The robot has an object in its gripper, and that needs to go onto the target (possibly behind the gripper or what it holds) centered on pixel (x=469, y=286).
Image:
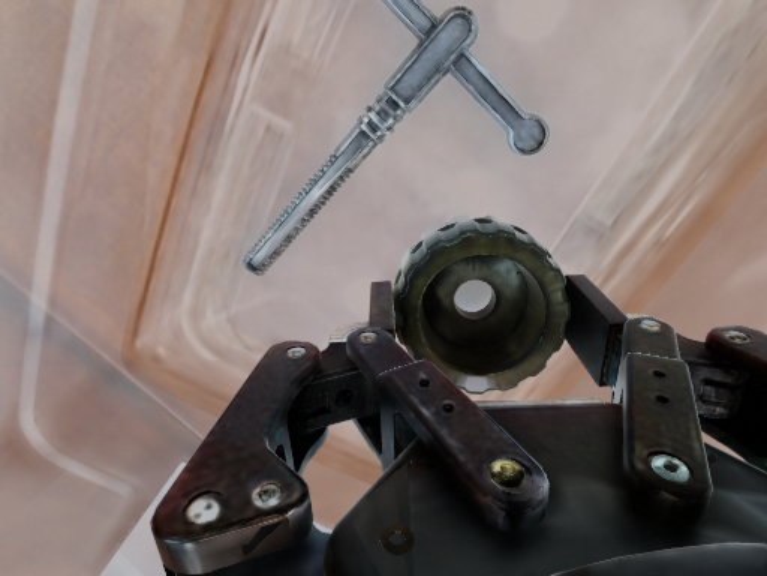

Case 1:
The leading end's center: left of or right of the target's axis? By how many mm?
right, 0.3 mm
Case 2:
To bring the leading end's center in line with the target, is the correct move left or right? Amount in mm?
left, 0.3 mm
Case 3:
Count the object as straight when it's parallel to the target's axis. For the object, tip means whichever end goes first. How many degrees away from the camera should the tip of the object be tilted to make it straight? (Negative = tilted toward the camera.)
-7°
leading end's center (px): (471, 292)
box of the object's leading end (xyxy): [394, 214, 552, 364]
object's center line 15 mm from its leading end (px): (476, 303)
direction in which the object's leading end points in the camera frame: [0.07, -0.26, 0.96]
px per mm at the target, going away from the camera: 2.3
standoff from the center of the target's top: 6.6 mm
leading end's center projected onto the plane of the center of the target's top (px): (469, 286)
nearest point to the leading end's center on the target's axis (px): (471, 293)
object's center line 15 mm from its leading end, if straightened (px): (476, 308)
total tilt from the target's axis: 7°
